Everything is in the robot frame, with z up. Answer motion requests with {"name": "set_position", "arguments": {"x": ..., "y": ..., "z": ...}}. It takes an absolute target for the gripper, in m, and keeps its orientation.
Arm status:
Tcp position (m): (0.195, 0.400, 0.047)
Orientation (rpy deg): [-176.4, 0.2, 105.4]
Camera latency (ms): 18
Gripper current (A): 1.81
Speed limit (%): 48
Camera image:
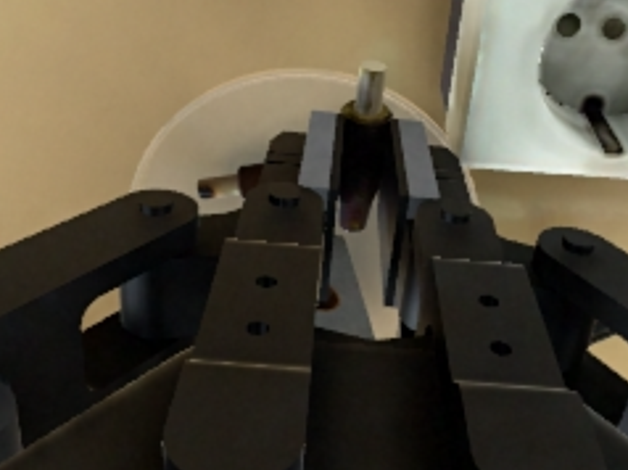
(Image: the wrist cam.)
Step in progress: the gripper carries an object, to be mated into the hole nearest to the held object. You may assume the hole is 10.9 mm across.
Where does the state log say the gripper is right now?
(0.195, 0.400, 0.047)
